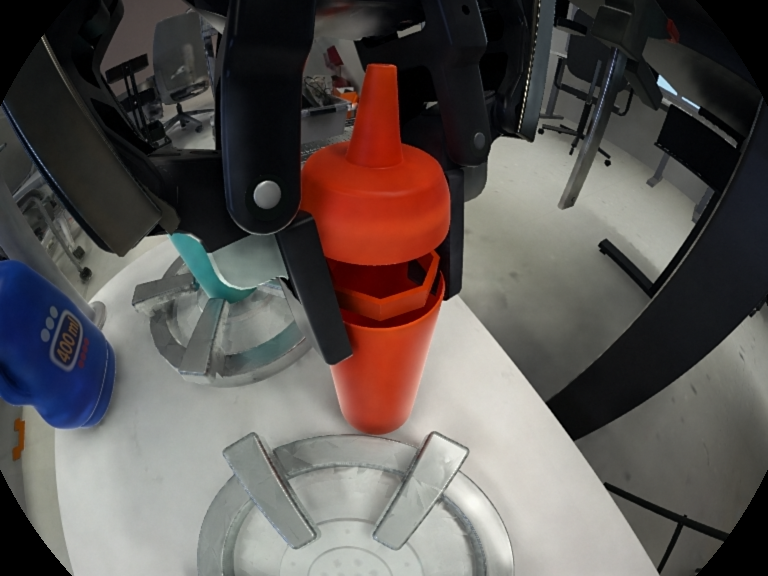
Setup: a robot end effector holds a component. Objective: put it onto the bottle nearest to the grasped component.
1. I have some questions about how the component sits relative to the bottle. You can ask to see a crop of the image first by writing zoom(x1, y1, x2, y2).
zoom(230, 10, 560, 340)
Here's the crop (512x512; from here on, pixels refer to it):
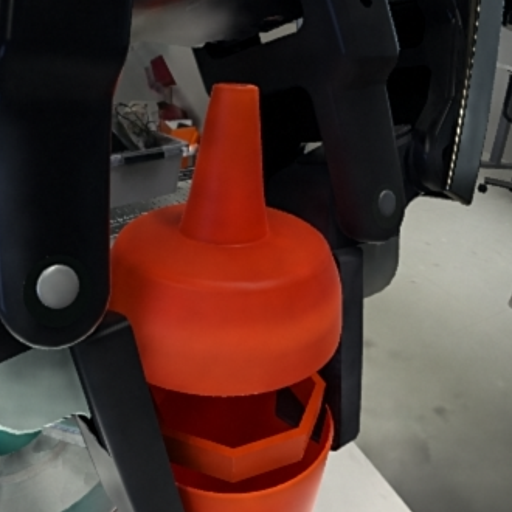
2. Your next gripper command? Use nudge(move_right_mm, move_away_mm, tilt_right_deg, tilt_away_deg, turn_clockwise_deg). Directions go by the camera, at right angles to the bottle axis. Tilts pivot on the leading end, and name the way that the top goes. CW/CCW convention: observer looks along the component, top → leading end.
nudge(2.2, -2.9, -2, 0, 0)
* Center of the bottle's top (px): [232, 382]
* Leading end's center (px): [218, 314]
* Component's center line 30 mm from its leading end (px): [229, 104]
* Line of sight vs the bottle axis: 47°
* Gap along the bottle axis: 11 mm
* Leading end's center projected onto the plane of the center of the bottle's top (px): [218, 370]
